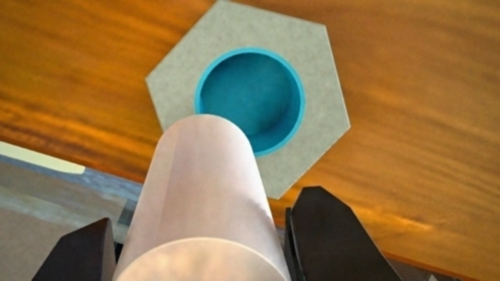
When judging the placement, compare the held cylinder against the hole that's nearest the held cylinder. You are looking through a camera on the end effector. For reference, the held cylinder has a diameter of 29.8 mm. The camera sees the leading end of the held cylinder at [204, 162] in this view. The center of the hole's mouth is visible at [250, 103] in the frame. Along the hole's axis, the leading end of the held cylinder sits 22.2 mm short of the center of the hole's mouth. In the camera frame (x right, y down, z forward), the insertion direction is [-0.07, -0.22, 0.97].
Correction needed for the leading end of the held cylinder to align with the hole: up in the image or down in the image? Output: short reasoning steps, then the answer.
Leading end at [204, 162], hole at [250, 103]
Gap along the axis ≈ 22.2 mm
Pushed straight in, it lands at [204, 145]
Its miss has a component of 41.0 px down in the image
Scale that way ≈ 2.91 px/mm
Offset = 41.0 / 2.91 = 14.1 mm
=> up

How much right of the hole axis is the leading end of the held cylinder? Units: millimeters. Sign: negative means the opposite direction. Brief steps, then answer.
Leading end at [204, 162], hole at [250, 103]
Gap along the axis ≈ 22.2 mm
Pushed straight in, it lands at [204, 145]
Its miss has a component of 45.9 px left
Scale that way ≈ 2.97 px/mm
Offset = 45.9 / 2.97 = 15.5 mm
=> -15.5

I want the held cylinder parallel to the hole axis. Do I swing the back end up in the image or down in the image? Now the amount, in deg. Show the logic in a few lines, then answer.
Leading end at [204, 162]
50 mm back along its center line: [203, 228]
If it were straight, that would be at [202, 223]
The difference has a component of 5.0 px down in the image
At about 4.39 px/mm, that's 5.0 / 4.39 = 1.1 mm
Its back end leans asin(1.1 / 50) = 1° that way, so its leading end points up in the image
=> up, 1°

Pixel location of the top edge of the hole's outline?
[250, 52]

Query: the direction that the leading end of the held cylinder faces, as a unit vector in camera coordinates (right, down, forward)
[-0.07, -0.25, 0.97]

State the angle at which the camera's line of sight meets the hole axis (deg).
10°
